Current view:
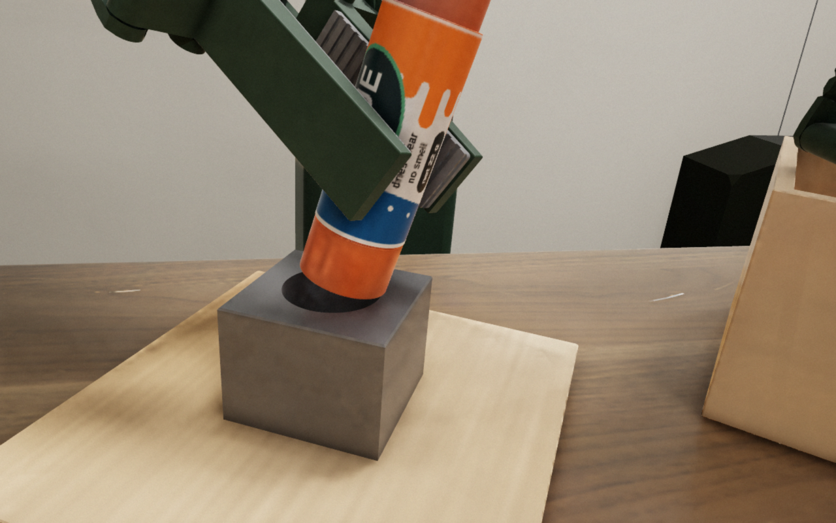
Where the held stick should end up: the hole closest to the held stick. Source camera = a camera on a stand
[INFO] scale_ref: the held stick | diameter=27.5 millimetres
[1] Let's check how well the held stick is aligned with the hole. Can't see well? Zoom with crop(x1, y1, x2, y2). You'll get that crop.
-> crop(80, 10, 560, 490)
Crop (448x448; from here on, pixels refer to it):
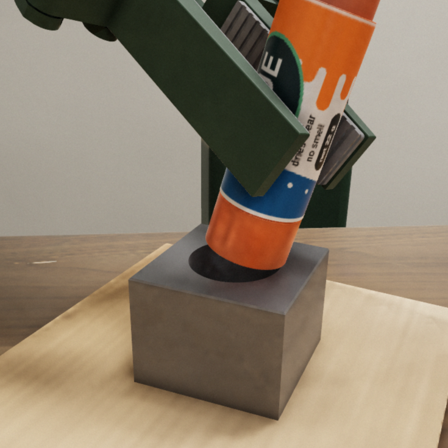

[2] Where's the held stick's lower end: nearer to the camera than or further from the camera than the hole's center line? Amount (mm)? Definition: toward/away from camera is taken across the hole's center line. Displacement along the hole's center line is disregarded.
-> nearer, 2.3 mm

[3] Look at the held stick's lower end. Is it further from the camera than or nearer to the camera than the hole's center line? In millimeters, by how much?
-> nearer, 2.3 mm

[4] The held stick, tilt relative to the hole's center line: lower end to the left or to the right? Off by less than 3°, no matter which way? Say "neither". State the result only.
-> left

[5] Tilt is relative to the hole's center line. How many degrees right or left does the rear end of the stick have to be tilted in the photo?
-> 15.7° left.

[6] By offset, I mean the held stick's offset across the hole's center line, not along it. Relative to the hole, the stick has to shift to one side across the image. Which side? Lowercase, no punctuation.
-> left

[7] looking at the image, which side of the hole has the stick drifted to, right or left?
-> right

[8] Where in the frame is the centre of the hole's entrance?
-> (235, 260)

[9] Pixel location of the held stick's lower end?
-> (246, 248)

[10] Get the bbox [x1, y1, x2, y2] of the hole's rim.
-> [188, 240, 281, 282]

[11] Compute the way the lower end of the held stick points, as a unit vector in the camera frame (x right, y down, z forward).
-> [-0.34, 0.87, 0.35]

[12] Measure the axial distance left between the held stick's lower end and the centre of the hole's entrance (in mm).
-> 5.5 mm

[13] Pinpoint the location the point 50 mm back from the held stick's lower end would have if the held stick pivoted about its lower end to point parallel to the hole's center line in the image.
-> (251, 92)

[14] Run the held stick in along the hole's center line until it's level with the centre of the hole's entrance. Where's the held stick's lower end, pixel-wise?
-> (245, 263)

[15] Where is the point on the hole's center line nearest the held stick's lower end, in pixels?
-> (236, 245)

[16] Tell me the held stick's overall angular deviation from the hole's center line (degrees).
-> 15.7°
